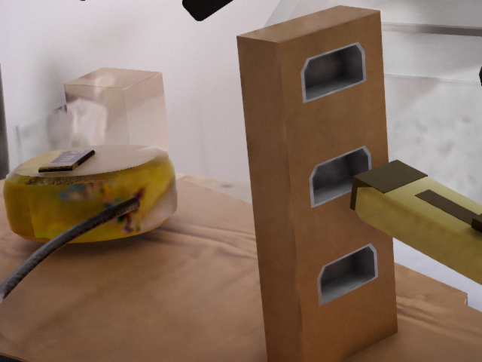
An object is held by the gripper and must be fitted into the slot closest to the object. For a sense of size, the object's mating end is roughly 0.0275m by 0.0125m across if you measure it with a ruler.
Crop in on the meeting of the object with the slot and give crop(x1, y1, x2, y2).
crop(232, 80, 482, 330)
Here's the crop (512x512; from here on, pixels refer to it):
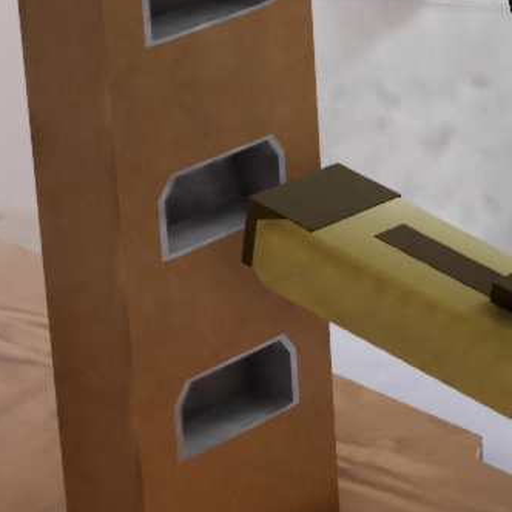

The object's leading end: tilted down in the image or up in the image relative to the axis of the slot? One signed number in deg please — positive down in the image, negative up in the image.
-11

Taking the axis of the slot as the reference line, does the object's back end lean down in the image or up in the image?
down

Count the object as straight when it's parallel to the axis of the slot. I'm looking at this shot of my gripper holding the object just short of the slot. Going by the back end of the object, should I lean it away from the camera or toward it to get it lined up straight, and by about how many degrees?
Toward the camera, 4°

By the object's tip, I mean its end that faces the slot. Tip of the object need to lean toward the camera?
No

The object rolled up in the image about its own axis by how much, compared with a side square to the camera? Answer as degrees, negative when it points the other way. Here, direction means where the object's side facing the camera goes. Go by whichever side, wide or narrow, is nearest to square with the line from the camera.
-34
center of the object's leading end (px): (289, 211)
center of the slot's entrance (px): (223, 195)
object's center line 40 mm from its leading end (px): (470, 308)
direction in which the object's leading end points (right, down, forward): [-0.65, -0.39, 0.65]
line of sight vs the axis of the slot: 48°
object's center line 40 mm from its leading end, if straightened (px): (476, 261)
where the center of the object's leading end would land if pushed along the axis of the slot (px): (225, 194)
